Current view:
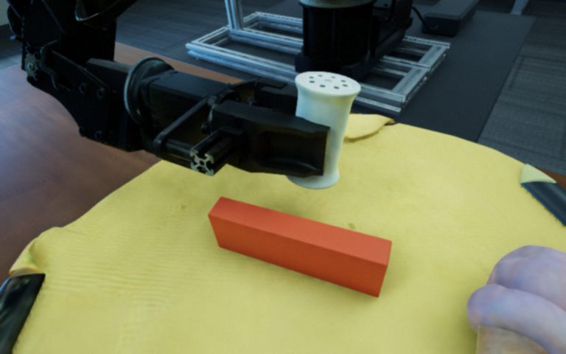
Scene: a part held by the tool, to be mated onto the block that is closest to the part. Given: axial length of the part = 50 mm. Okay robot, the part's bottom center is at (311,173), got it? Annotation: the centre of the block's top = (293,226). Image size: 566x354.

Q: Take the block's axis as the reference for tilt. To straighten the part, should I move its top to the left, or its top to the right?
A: Top to the left

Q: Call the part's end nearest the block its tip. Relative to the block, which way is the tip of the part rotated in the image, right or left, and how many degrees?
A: Left, 9 degrees

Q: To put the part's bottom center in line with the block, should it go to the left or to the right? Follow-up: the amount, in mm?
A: Left, 9.5 mm

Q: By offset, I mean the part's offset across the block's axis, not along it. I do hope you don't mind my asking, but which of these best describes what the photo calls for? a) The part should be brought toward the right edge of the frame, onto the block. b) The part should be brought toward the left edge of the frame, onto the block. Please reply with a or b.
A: b

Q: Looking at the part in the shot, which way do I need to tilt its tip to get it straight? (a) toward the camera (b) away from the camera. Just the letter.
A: b

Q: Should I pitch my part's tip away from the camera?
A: Yes.

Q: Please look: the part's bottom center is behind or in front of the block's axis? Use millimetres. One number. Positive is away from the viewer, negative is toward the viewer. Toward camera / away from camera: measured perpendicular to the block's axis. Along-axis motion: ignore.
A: +32.9

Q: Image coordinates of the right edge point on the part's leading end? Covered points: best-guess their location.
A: (338,176)

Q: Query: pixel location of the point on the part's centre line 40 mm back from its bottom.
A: (324,102)

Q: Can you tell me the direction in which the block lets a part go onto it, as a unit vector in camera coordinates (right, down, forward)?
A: [0.07, 0.73, 0.68]

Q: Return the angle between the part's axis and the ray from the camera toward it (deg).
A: 57°

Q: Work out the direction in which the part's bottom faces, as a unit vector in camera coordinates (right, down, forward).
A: [-0.10, 0.82, 0.57]

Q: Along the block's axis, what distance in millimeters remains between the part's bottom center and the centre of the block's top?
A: 3.3 mm

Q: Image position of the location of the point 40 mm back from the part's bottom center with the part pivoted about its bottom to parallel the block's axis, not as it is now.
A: (310,107)

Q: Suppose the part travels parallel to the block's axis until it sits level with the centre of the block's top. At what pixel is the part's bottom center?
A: (311,177)

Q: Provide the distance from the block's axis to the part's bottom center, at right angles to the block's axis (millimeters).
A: 34.2 mm
